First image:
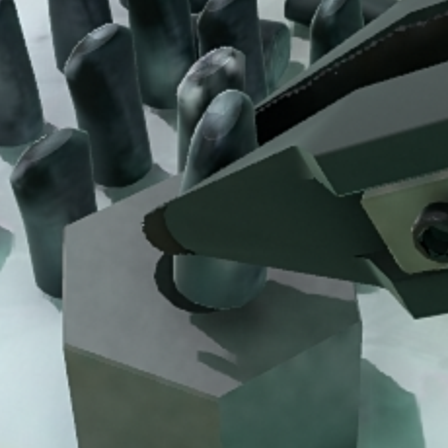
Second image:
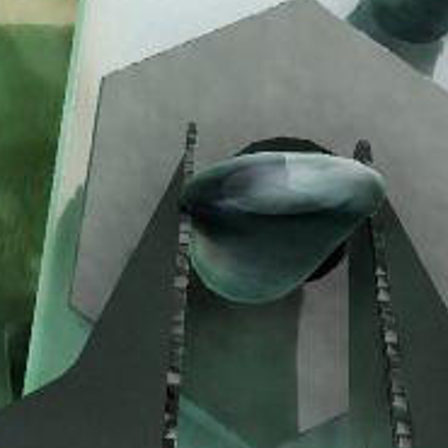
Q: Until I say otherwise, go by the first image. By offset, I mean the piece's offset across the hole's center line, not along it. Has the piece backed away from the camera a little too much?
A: No

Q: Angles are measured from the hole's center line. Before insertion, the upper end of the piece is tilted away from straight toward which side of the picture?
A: Right

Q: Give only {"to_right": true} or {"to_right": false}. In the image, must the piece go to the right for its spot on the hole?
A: {"to_right": false}

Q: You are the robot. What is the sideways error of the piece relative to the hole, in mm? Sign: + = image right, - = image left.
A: +2 mm

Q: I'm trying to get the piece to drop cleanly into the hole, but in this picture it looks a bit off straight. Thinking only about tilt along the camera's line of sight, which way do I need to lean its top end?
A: Toward the camera
